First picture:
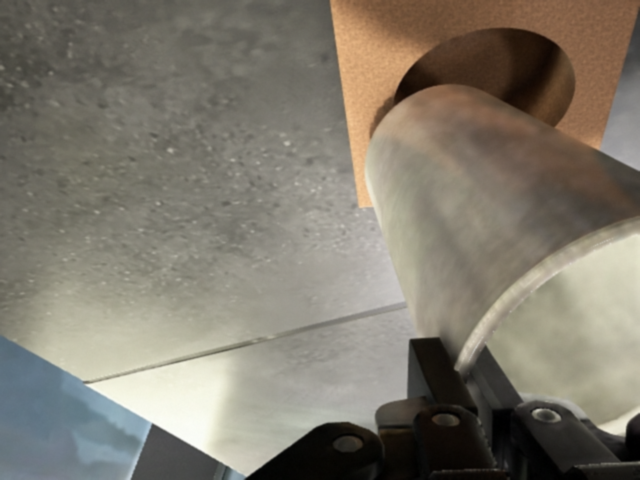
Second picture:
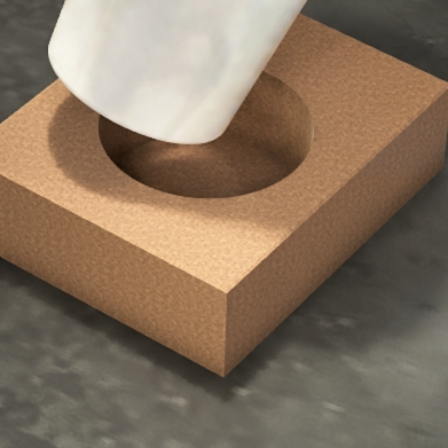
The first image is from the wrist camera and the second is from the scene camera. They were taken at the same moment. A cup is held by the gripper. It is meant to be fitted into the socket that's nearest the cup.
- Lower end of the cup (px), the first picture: (440, 160)
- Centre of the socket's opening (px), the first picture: (482, 102)
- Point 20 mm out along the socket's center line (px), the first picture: (490, 137)
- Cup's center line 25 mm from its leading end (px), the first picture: (460, 183)
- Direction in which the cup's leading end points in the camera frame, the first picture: [-0.16, -0.46, 0.87]
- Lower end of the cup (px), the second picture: (135, 90)
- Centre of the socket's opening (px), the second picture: (206, 126)
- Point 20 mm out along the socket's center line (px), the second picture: (207, 81)
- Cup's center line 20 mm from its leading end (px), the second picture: (160, 41)
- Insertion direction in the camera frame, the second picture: [-0.06, 0.73, 0.68]
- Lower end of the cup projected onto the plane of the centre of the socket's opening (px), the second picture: (135, 126)
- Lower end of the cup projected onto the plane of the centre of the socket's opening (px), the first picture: (435, 133)

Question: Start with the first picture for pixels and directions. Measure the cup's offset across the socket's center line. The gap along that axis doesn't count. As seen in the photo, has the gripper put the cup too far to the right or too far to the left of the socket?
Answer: It has put it too far to the left.

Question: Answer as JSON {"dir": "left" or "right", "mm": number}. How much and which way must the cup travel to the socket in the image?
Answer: {"dir": "right", "mm": 21.2}

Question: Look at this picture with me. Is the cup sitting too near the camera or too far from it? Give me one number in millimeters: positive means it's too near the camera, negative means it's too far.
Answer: -11.5 mm

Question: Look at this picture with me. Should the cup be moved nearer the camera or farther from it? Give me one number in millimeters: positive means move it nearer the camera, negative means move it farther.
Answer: +11.5 mm

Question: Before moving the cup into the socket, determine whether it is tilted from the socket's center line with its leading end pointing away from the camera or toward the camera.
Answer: Away

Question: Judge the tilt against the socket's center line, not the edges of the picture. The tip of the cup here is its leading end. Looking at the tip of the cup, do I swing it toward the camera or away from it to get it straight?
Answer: Toward

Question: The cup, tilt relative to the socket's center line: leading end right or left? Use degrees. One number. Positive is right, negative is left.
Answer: -15

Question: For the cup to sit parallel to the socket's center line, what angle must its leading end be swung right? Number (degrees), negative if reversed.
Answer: 15

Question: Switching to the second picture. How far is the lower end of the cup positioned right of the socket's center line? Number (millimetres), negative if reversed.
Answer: -24.1

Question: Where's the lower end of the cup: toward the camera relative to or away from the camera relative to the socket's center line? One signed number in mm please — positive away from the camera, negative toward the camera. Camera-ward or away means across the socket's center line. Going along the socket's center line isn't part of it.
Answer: -0.6
